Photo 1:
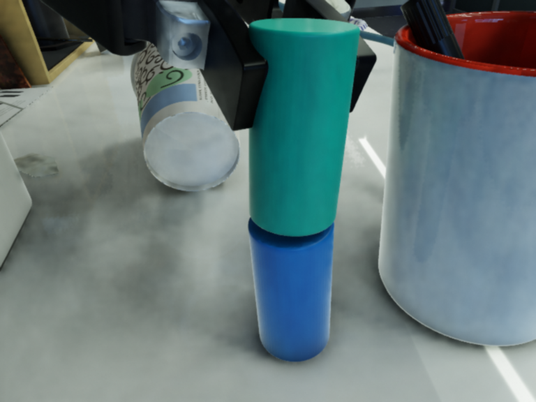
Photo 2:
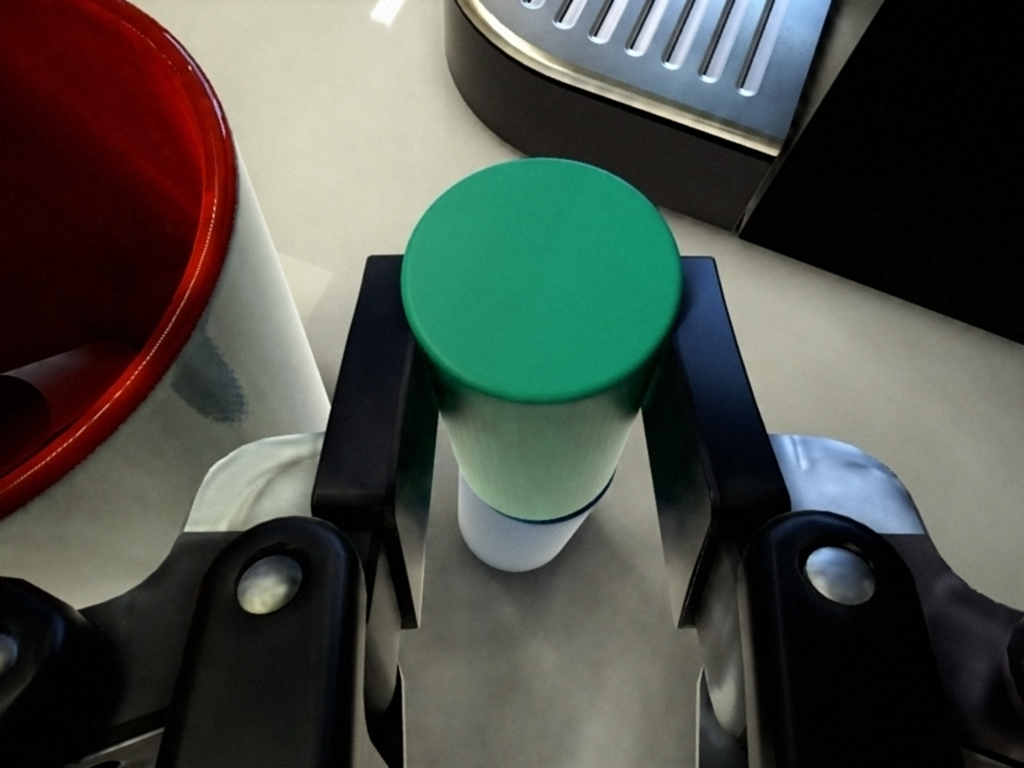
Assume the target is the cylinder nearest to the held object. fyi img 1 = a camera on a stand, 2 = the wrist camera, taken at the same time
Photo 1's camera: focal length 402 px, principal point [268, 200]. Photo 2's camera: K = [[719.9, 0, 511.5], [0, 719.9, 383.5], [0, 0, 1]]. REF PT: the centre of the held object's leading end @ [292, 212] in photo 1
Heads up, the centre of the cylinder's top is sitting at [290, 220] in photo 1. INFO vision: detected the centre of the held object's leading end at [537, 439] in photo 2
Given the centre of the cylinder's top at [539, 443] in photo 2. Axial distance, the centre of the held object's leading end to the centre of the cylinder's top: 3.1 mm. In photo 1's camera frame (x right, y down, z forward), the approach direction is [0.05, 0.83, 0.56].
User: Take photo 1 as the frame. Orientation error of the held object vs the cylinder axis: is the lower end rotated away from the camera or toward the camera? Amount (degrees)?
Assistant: Toward, 3°

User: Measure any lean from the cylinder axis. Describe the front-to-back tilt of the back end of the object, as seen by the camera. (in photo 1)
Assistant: Leaning away from the camera

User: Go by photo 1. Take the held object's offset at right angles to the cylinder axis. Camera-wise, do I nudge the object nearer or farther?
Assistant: nearer
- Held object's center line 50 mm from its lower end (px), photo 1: [301, 58]
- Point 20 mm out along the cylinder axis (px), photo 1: [289, 169]
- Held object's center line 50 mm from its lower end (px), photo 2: [540, 310]
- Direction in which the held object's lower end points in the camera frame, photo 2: [0.03, 0.37, 0.93]
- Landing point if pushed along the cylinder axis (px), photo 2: [535, 445]
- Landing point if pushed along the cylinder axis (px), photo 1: [292, 219]
